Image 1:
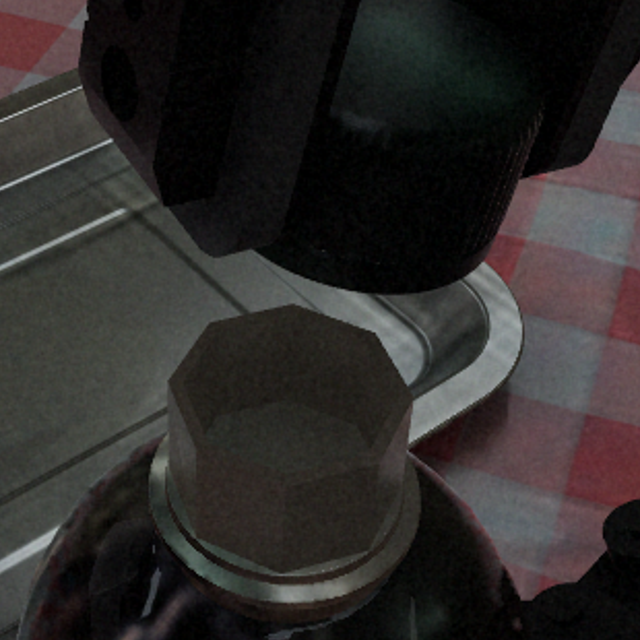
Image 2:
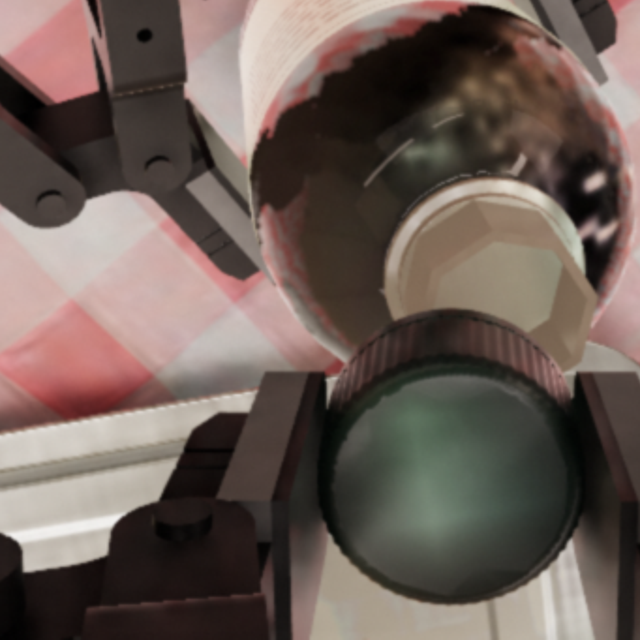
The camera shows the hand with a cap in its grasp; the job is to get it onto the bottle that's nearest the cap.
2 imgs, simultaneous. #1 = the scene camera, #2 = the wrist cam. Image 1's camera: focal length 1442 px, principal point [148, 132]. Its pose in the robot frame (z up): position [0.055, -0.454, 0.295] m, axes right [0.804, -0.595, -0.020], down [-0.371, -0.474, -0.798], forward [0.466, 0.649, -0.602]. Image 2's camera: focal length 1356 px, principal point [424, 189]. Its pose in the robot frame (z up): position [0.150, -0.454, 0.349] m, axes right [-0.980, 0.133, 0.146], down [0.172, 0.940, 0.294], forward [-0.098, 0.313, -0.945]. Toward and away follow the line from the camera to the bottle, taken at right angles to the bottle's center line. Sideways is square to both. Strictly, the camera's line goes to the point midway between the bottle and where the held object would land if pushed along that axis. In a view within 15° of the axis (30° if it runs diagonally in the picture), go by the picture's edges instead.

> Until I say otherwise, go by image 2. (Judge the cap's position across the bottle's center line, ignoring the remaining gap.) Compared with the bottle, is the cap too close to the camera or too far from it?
Too far
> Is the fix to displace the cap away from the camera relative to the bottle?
No
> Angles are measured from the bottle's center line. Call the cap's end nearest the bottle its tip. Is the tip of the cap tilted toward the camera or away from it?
away
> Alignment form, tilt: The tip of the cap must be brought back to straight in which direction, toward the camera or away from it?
The tip must be brought back 8° toward the camera.
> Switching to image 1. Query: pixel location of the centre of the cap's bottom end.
[347, 192]
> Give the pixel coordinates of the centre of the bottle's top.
[289, 388]
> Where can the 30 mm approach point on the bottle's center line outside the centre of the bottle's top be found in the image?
[302, 152]
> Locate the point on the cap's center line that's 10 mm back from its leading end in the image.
[372, 112]
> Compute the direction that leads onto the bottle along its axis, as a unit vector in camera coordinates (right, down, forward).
[0.02, 0.80, 0.60]
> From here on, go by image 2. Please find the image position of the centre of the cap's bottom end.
[450, 425]
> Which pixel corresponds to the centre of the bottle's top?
[508, 317]
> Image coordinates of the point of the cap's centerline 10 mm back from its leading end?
[451, 460]
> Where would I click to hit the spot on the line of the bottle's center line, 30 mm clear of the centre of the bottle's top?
[563, 422]
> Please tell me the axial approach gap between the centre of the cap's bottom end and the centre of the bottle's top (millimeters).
17
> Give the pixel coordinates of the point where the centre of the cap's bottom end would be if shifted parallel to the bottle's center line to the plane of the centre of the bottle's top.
[429, 367]
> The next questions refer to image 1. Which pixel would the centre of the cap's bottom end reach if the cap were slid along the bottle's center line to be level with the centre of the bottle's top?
[337, 313]
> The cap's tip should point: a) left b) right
b
